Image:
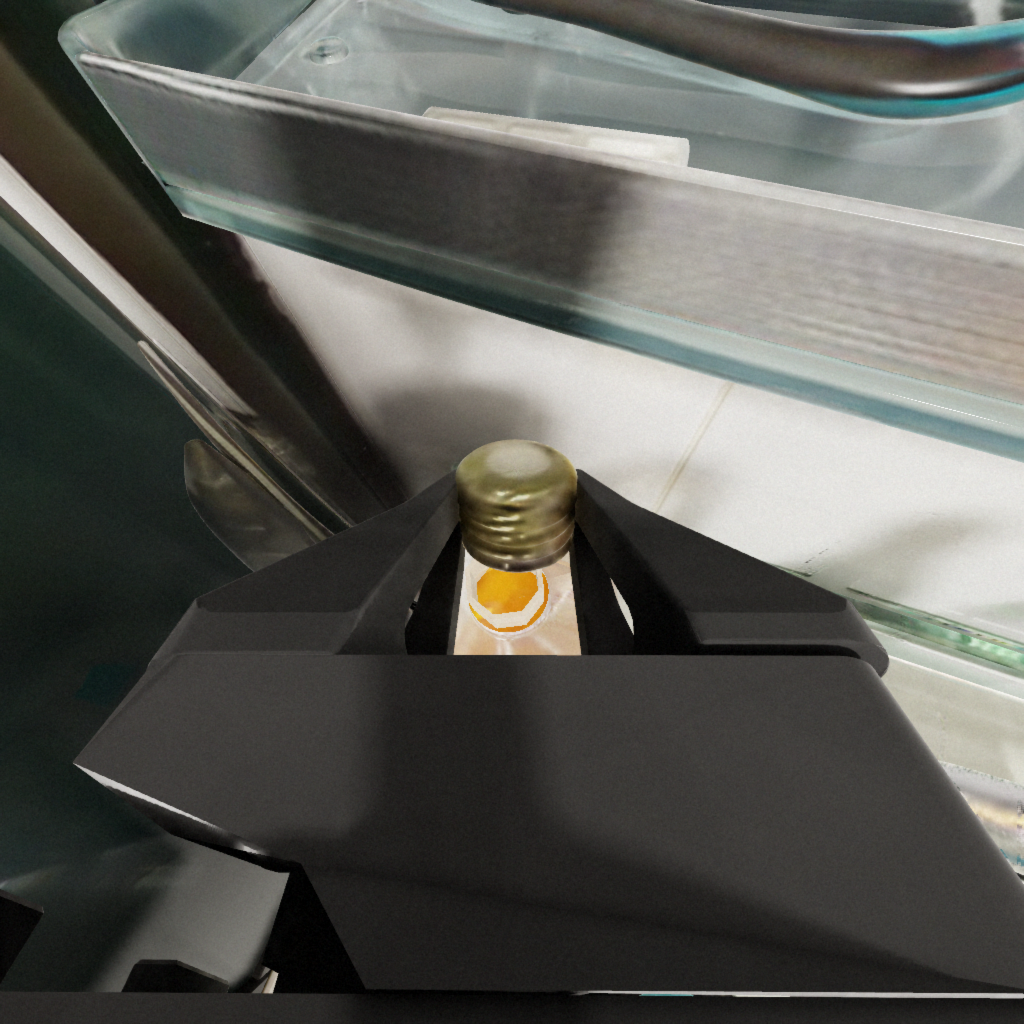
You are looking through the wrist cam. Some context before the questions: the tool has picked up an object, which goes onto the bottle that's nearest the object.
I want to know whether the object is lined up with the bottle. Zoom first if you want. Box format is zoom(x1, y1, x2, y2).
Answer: zoom(420, 410, 680, 670)
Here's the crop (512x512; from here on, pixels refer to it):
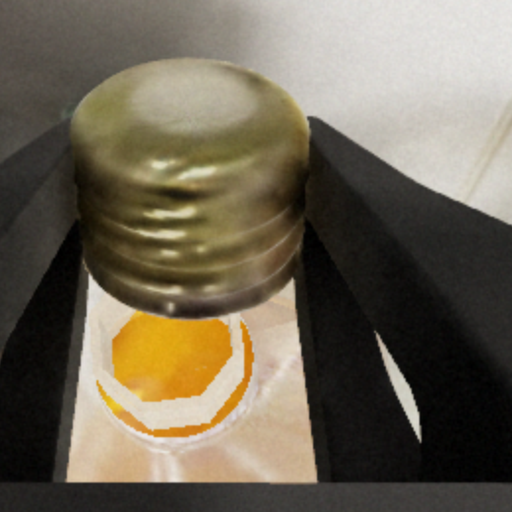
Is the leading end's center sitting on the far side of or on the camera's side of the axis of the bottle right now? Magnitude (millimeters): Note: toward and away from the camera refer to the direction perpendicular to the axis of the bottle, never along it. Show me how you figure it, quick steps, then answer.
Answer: Leading end at [191, 236], bottle at [166, 332]
Gap along the axis ≈ 19.4 mm
Pushed straight on, it lands at [198, 283]
Its miss has a component of 41.1 px away from the camera
Scale that way ≈ 6.57 px/mm
Offset = 41.1 / 6.57 = 6.3 mm
Answer: Far side, 6.3 mm
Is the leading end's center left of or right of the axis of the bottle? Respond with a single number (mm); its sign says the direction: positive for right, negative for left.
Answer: +6.0
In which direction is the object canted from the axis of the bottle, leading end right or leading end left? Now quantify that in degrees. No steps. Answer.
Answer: Left, 8°
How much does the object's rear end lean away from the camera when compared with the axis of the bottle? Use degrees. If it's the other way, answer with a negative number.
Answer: +24
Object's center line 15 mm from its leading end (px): [193, 143]
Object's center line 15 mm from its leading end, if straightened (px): [185, 188]
